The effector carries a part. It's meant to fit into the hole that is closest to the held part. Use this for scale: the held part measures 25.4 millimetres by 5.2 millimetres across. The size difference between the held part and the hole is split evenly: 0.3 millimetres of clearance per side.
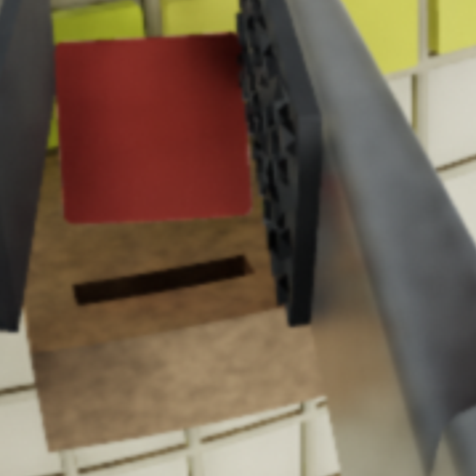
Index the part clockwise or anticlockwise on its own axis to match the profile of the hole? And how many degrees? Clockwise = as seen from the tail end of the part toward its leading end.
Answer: 13° anticlockwise
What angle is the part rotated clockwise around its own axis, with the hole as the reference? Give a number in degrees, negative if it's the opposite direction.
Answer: 13
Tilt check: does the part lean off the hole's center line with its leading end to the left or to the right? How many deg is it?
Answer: 1° left
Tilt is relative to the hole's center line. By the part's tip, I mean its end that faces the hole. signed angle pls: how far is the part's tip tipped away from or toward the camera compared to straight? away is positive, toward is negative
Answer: -18°
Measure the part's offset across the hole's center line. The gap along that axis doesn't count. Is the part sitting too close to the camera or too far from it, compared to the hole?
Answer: Too close
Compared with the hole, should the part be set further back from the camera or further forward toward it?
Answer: Further back
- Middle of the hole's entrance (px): (163, 280)
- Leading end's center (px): (158, 218)
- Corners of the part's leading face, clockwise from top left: (68, 217), (251, 208), (253, 215), (63, 225)
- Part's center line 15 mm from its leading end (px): (151, 112)
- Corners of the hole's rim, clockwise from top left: (71, 284), (243, 254), (255, 273), (77, 306)
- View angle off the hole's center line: 57°
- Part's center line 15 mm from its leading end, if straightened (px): (149, 121)
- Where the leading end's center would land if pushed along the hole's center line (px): (165, 294)
